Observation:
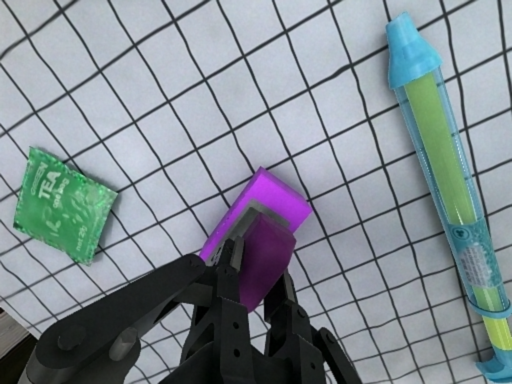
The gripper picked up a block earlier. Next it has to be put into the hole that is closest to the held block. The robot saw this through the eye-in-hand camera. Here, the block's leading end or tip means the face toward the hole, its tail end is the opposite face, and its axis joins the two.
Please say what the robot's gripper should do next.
Swing the block's tail end 4 degrees to the left and 6 degrees further from the camera, pivoting on its leading end. Shift the block 8.0 mm to the left and 2.4 mm further from the camera. Then slide it straight in.

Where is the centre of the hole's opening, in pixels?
[245, 244]

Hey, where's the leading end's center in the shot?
[254, 252]

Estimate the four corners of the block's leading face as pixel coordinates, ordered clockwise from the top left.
[260, 210], [292, 231], [248, 290], [216, 272]

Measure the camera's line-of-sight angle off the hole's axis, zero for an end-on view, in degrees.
31

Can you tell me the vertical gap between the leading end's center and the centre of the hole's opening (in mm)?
14.3

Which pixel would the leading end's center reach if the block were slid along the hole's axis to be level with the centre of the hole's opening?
[254, 242]

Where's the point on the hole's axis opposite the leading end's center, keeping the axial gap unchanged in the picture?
[243, 253]
